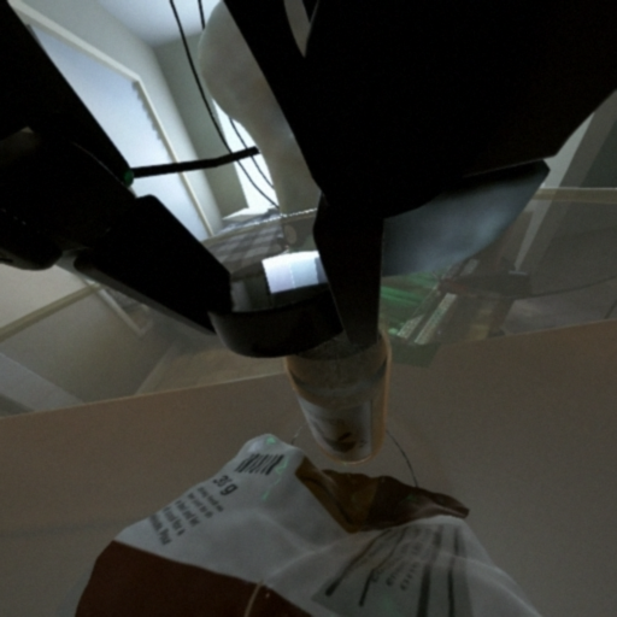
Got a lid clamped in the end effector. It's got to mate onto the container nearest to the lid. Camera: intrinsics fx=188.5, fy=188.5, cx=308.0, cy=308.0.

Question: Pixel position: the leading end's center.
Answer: (289, 308)

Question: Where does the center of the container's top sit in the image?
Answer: (333, 342)

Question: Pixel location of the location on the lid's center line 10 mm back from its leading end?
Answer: (281, 281)

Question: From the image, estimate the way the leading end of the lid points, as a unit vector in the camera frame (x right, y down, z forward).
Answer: [0.18, 0.85, 0.50]

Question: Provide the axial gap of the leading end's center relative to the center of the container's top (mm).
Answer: 22 mm

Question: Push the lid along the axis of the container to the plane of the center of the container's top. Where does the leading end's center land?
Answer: (302, 352)

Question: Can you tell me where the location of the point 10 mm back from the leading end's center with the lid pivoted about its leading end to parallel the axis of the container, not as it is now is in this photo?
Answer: (280, 282)

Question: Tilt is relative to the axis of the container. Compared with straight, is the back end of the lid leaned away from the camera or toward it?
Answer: Away from the camera

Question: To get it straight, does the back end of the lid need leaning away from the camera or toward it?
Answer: Toward the camera

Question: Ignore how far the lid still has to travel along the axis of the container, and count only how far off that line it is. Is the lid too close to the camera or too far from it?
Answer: Too close

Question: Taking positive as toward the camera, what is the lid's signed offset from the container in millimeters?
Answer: +1 mm

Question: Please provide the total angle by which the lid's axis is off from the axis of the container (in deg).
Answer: 5 deg
